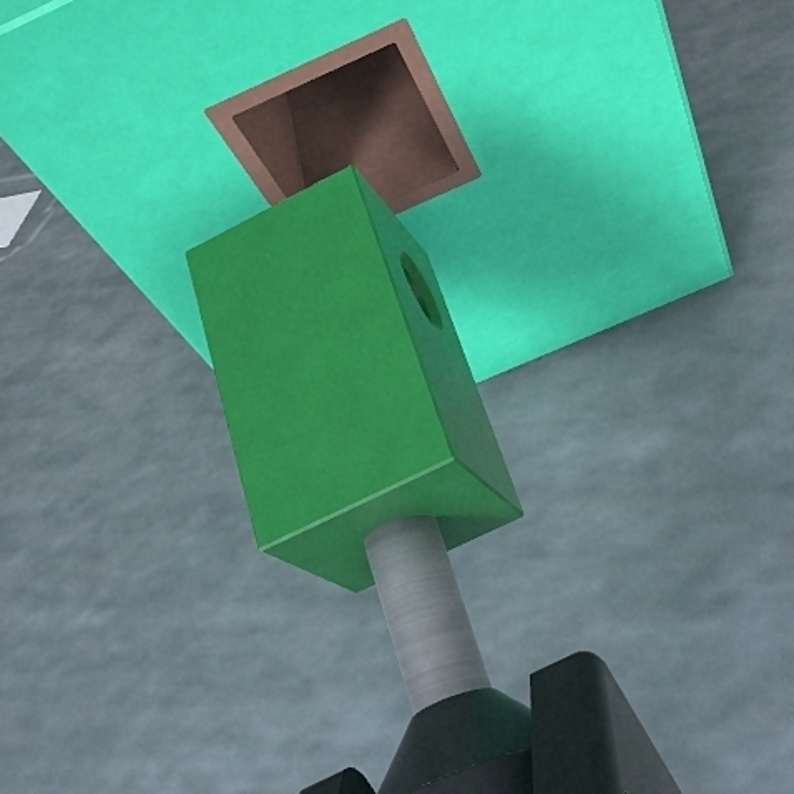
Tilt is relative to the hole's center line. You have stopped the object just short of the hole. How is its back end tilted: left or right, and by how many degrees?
Right, 5°
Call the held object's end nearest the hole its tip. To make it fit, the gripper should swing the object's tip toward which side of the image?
Right
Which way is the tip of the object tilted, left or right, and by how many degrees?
Left, 5 degrees
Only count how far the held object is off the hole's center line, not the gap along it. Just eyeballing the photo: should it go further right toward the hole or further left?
It should go further right.
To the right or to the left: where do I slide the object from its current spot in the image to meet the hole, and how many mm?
To the right, 7.6 mm
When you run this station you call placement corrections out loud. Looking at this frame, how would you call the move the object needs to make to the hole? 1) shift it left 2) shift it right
2
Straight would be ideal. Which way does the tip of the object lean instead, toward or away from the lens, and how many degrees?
Toward the lens, 12°
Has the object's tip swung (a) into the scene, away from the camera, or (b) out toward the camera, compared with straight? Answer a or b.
b
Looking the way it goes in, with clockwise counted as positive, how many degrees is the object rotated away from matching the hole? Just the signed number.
-4
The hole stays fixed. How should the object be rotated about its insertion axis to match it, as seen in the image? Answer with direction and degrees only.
clockwise 4 degrees
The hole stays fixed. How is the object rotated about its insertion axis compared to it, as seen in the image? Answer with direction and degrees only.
counterclockwise 4 degrees
